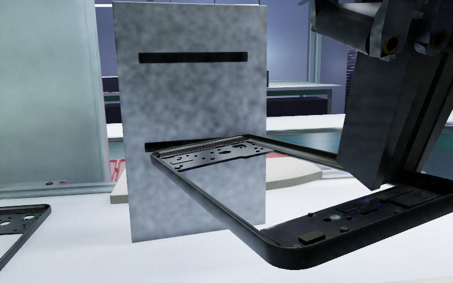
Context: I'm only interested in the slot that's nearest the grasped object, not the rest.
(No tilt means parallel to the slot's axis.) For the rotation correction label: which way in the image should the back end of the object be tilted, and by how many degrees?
Left, 9°
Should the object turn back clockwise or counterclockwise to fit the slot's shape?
clockwise
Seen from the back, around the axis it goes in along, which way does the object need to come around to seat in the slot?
Clockwise
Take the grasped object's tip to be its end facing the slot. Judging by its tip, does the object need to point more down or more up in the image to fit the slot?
up
